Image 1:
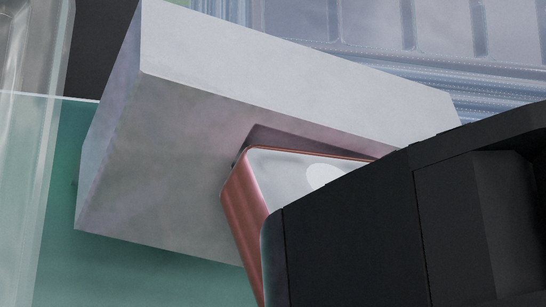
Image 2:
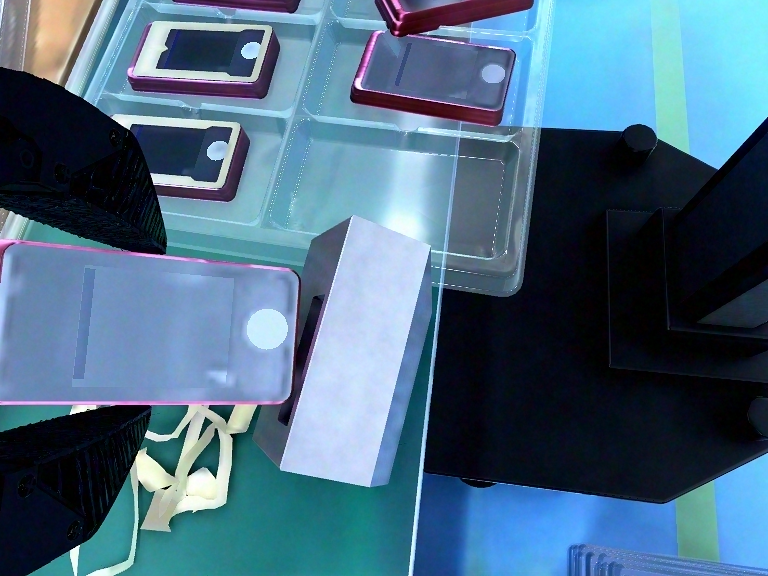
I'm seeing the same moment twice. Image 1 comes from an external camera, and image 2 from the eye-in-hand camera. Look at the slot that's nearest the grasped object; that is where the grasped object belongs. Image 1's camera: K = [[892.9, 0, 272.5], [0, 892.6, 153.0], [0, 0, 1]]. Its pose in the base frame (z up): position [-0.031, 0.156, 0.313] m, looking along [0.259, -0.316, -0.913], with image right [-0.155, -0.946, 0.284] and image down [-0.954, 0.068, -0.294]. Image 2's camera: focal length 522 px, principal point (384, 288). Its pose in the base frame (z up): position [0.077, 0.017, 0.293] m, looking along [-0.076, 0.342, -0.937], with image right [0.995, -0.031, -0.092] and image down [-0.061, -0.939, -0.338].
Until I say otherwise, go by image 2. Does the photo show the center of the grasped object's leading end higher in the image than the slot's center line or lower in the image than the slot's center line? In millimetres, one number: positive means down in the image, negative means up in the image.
-7.6
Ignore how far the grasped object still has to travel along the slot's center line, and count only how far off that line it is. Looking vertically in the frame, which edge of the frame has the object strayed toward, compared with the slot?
The top edge
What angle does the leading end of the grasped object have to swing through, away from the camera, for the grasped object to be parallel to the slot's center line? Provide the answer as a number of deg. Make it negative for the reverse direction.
-1
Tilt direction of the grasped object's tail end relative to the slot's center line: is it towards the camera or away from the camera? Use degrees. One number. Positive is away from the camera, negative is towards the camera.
-1
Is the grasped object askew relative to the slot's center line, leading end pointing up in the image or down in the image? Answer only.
up
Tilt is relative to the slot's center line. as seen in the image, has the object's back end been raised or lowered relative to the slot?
it's been lowered.
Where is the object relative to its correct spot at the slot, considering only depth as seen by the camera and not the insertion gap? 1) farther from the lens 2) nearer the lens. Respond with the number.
2
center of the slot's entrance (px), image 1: (329, 170)
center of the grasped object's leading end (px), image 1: (310, 173)
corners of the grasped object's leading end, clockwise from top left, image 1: (244, 140), (397, 161), (368, 202), (219, 187)
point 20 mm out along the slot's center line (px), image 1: (340, 221)
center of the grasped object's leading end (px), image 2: (293, 335)
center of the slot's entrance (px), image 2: (301, 357)
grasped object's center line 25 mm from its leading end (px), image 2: (229, 332)
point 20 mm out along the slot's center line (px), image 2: (253, 344)
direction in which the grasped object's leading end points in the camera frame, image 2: [0.91, 0.09, 0.40]
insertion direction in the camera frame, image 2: [0.88, 0.31, 0.36]
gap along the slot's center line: 6.0 mm
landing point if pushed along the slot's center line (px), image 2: (307, 339)
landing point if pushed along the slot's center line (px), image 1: (308, 159)
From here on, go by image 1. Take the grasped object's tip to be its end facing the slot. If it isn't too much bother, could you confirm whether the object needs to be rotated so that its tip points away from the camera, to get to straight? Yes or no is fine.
Yes
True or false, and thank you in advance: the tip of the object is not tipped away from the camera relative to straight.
True
